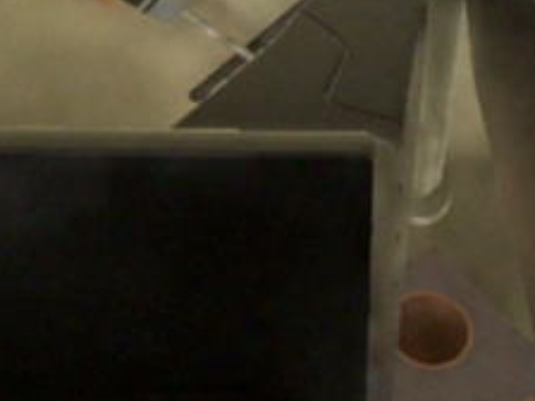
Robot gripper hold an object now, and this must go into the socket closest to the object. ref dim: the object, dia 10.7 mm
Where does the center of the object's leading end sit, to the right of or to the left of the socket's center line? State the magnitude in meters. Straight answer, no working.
Left, 0.0046 m
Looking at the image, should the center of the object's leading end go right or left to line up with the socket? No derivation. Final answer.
Right
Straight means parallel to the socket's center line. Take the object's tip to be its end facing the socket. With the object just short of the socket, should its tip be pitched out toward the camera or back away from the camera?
Out toward the camera
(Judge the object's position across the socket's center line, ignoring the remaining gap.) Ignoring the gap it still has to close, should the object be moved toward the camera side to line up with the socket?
Yes
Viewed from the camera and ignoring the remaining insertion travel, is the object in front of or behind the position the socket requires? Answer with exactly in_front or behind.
behind
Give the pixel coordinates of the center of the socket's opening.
x=429, y=328
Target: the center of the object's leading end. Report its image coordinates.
x=417, y=201
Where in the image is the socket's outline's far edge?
x=432, y=295
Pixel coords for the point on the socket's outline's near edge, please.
x=425, y=364
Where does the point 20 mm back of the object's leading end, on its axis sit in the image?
x=425, y=134
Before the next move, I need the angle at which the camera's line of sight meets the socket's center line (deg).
38 degrees
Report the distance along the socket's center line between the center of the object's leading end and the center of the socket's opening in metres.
0.0284 m
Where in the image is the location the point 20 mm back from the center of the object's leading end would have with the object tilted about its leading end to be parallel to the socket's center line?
x=427, y=108
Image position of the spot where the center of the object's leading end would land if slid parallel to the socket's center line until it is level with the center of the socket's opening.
x=405, y=316
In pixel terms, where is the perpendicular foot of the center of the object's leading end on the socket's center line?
x=443, y=212
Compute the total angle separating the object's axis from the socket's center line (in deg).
16 degrees
